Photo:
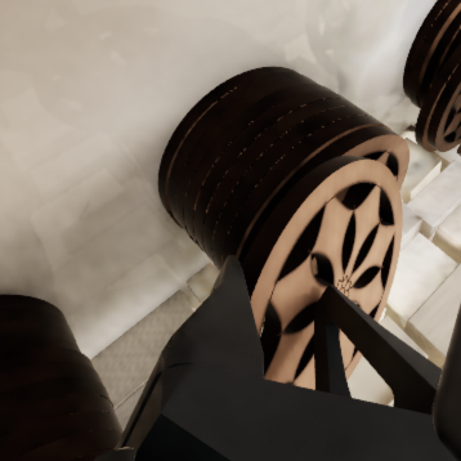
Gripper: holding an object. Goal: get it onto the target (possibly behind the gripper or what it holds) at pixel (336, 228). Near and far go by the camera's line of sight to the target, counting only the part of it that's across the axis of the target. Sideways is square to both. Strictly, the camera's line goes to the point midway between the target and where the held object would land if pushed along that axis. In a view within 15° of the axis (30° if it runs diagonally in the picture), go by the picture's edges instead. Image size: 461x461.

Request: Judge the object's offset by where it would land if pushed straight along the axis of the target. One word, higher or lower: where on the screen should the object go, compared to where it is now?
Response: higher
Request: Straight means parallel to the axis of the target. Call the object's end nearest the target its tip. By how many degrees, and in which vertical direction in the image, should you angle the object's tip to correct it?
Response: 18° up
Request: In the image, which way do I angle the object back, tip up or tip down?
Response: Tip up
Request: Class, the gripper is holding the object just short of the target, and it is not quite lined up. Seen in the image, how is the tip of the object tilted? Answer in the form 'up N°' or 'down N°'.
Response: down 18°
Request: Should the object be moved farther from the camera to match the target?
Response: Yes
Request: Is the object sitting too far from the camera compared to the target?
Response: No
